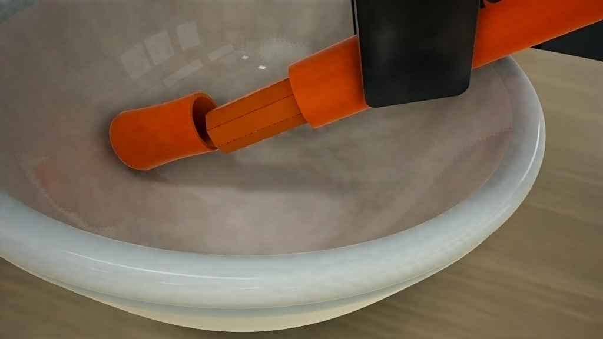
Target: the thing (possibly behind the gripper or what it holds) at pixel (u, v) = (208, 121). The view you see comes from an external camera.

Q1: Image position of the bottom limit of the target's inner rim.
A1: (216, 146)
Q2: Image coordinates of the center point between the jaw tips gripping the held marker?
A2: (403, 70)
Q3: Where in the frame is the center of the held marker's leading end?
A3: (219, 131)
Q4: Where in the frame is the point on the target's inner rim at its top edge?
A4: (200, 96)
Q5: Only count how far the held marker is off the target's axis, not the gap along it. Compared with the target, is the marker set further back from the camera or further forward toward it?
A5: Further forward
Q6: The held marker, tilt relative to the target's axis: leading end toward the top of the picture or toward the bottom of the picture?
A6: down
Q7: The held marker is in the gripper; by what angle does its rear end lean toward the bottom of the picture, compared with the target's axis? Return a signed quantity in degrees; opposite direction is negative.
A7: -7
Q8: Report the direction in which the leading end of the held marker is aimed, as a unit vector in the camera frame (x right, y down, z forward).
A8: [-0.90, 0.31, 0.31]
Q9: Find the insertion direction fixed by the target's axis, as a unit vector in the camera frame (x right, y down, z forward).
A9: [-0.93, 0.19, 0.32]
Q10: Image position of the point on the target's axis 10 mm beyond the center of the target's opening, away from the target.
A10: (238, 113)
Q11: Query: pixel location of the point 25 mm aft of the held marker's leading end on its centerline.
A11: (297, 99)
